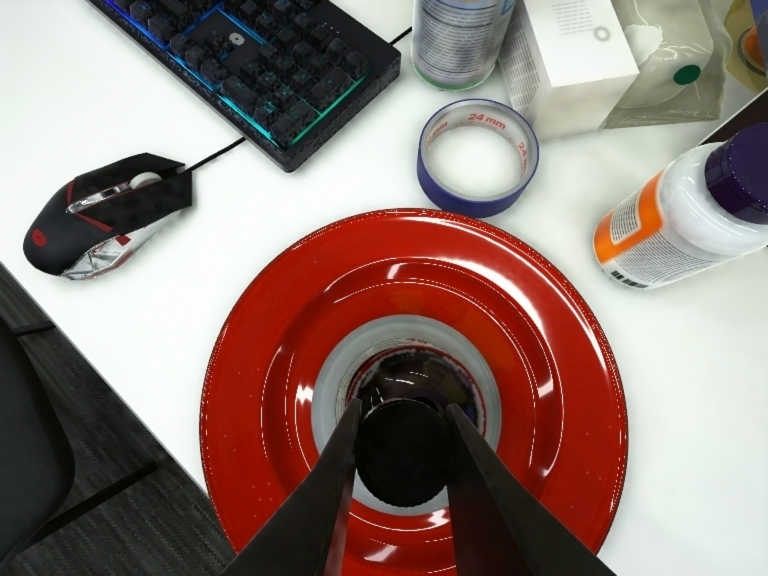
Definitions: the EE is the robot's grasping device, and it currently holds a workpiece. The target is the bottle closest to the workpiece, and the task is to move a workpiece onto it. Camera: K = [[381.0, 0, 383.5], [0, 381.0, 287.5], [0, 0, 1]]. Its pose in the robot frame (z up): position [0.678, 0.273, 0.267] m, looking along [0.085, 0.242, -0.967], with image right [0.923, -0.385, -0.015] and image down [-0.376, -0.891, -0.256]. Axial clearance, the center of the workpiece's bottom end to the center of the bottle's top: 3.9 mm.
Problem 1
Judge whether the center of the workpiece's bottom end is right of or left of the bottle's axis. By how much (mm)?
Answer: left, 7 mm
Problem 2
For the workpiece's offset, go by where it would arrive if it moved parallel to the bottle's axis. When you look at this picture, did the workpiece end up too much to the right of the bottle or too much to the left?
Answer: left
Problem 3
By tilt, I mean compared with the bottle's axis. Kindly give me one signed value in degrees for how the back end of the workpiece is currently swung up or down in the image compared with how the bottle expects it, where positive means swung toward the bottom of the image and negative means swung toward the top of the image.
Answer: -2°
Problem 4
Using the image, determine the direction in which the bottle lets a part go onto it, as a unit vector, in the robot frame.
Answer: [0.00, 0.00, -1.00]
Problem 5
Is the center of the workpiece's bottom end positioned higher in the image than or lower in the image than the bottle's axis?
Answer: lower
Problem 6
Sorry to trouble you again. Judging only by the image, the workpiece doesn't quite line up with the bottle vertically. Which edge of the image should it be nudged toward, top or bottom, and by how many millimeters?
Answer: Top, 5 mm
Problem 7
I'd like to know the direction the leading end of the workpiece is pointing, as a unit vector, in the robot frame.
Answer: [-0.05, -0.01, -1.00]
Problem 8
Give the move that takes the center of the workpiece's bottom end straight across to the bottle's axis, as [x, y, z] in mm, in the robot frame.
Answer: [8.8, 2.2, 0.0]
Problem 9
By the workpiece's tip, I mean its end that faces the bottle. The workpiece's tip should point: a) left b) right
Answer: b
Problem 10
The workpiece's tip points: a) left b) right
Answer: a
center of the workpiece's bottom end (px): (400, 442)
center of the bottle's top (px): (422, 423)
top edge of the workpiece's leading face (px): (399, 397)
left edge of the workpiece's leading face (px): (356, 442)
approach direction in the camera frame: [0.02, 0.26, 0.97]
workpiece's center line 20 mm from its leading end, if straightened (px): (402, 453)
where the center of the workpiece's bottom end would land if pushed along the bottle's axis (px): (399, 441)
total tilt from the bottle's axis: 3°
